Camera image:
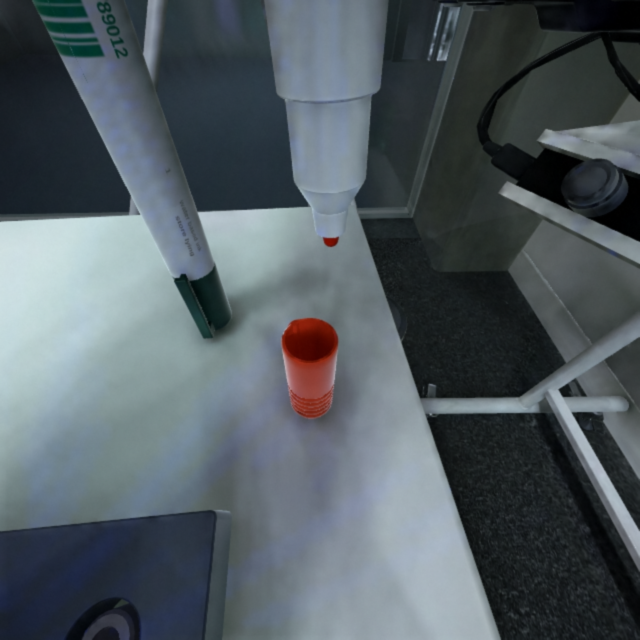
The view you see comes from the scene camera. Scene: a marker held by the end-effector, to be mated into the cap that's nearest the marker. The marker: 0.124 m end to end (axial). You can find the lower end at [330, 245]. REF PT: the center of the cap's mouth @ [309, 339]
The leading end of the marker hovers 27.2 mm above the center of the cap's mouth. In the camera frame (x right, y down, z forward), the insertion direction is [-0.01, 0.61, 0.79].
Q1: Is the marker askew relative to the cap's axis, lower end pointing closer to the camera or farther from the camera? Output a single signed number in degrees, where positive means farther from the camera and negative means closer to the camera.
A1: -5
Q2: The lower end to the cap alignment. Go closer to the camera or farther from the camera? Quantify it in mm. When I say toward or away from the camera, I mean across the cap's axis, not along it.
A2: closer, 9.2 mm
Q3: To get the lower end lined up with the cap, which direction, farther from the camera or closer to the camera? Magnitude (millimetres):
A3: closer, 9.2 mm
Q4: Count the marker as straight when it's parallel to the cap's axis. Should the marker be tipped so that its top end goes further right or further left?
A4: right
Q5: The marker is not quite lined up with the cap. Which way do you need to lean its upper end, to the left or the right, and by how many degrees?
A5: To the right, 3°
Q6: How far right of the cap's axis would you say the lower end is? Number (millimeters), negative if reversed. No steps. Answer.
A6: 5.1
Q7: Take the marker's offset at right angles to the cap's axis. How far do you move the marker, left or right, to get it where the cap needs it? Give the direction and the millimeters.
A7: 5.1 mm left
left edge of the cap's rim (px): [284, 339]
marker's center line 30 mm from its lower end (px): [328, 90]
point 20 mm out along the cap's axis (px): [308, 293]
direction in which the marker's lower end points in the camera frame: [0.04, 0.67, 0.74]
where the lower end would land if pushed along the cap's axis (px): [327, 315]
